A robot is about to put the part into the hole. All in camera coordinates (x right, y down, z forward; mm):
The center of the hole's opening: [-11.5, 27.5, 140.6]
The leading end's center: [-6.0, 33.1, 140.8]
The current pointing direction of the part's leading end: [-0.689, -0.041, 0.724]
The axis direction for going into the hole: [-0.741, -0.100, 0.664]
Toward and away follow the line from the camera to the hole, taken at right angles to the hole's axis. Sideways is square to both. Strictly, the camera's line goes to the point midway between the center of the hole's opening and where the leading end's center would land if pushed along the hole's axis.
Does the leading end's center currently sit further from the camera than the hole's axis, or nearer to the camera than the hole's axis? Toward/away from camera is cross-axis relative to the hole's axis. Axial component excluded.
further
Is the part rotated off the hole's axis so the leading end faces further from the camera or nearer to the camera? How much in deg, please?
5° further
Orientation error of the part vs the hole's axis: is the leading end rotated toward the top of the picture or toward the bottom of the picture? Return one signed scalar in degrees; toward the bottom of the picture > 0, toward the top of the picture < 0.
+1
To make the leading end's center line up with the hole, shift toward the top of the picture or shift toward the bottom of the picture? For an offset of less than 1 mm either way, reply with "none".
up
